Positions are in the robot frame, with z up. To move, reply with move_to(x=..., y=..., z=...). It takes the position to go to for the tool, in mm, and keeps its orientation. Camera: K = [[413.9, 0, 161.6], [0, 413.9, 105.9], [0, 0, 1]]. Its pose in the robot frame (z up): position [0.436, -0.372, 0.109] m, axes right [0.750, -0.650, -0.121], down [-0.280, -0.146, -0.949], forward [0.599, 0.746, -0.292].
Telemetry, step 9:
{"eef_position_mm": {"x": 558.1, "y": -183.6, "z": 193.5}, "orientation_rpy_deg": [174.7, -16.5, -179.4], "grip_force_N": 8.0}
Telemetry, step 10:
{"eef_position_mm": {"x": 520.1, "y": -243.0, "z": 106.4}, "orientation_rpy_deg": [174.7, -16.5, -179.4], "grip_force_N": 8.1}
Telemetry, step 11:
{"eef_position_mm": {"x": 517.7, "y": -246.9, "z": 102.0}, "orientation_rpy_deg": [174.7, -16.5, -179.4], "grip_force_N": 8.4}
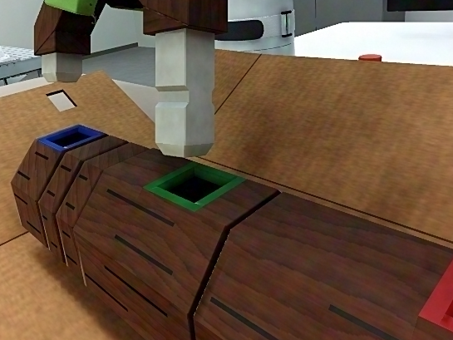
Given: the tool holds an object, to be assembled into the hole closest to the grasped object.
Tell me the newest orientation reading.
[174.7, -16.5, -179.4]
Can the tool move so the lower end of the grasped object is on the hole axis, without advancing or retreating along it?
move_to(x=517.9, y=-249.3, z=102.0)
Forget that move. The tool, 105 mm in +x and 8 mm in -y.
move_to(x=622.7, y=-254.9, z=102.0)
